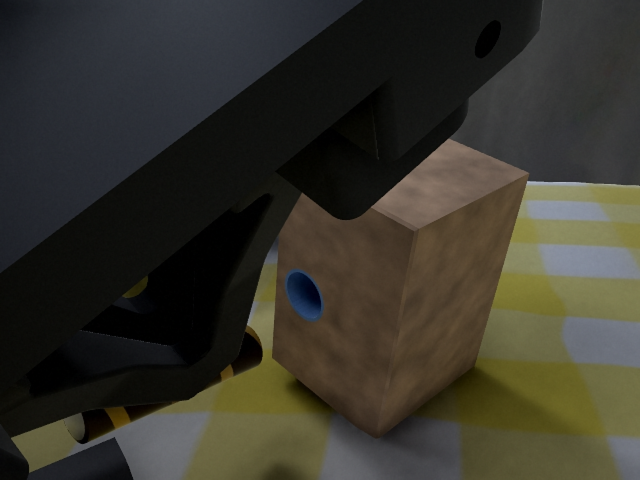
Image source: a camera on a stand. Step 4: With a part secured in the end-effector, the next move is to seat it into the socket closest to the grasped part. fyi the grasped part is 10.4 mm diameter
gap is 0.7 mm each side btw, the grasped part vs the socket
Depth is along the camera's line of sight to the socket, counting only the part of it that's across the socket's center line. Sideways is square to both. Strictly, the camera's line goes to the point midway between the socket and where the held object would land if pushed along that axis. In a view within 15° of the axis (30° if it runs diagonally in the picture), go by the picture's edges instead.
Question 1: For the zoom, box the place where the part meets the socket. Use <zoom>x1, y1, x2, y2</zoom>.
<zoom>200, 270, 350, 420</zoom>
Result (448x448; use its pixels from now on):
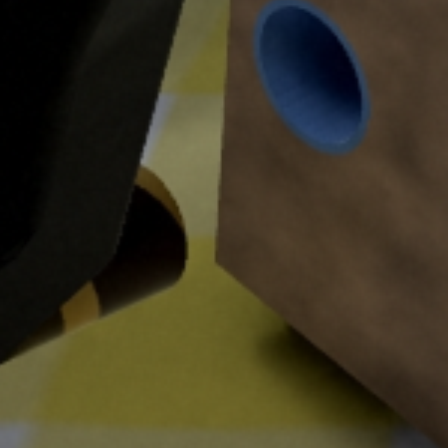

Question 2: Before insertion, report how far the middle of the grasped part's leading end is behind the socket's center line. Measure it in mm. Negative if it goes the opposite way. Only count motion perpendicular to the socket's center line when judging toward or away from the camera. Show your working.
Leading end at (156, 220), socket at (310, 75)
Gap along the axis ≈ 14.3 mm
Pushed straight in, it lands at (292, 147)
Its miss has a component of 48.8 px away from the viewer
Scale that way ≈ 6.96 px/mm
Offset = 48.8 / 6.96 = 7.0 mm
=> +7.0

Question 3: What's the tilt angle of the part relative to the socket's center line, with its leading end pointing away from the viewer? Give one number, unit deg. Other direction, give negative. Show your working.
Leading end at (156, 220)
10 mm back along its center line: (56, 262)
If it were straight, that would be at (52, 277)
The difference has a component of 8.7 px toward the viewer
At about 6.01 px/mm, that's 8.7 / 6.01 = 1.4 mm
Its rear end leans asin(1.4 / 10) = 8° that way, so its leading end points away from the viewer
=> +8

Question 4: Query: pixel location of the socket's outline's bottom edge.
(344, 142)

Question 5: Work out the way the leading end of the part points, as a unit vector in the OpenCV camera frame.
[0.67, -0.19, 0.72]
